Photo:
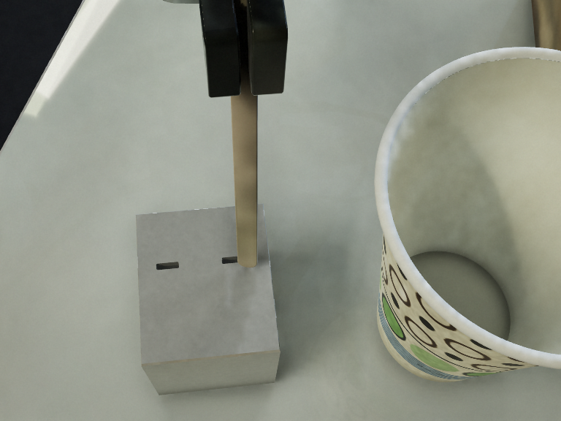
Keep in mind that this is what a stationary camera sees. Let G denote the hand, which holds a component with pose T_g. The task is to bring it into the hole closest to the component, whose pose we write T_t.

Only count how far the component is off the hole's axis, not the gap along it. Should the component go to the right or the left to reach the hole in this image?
The left
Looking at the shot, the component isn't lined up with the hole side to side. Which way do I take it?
Left
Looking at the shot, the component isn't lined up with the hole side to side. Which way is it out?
Right
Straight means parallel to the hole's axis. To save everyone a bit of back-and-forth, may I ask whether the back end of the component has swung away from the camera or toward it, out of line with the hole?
Away
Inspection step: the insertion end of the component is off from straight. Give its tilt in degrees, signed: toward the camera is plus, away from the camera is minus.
11°
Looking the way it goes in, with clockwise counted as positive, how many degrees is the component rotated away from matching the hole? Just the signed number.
+15
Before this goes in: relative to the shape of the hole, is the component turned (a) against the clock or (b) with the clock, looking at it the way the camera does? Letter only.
b
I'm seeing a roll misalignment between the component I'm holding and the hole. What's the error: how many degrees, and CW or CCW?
15° CW
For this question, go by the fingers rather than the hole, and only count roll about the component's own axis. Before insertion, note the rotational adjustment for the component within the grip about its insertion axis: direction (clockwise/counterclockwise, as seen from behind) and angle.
Counterclockwise, 15°
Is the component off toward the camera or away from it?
toward
